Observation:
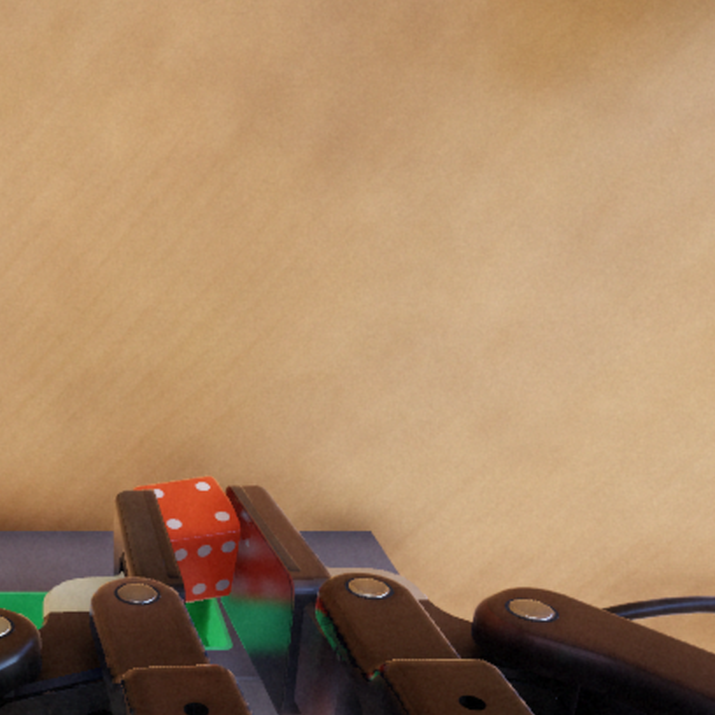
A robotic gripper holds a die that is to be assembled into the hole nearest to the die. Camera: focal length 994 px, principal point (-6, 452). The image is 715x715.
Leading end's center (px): (180, 574)
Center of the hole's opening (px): (175, 619)
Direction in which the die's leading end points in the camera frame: [0.02, 0.82, 0.58]
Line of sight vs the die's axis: 49 degrees
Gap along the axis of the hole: 11.9 mm
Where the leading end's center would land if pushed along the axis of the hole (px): (174, 630)
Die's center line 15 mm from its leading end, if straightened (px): (188, 498)
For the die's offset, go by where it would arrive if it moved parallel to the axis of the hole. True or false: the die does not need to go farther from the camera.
False
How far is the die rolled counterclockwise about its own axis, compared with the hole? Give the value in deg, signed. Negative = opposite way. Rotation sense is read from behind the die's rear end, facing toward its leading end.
12
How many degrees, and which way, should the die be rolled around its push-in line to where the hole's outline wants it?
12° clockwise.
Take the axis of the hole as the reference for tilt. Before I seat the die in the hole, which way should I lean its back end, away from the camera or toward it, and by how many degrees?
Away from the camera, by 8 degrees.
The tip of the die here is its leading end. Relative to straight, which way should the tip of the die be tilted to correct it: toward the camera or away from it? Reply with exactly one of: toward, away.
toward
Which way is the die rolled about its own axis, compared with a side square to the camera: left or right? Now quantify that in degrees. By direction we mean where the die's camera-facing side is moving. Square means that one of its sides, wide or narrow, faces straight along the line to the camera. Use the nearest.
Right, 26 degrees
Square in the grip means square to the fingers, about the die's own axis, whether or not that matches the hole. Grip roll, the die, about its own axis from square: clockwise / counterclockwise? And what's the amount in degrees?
Counterclockwise, 11 degrees
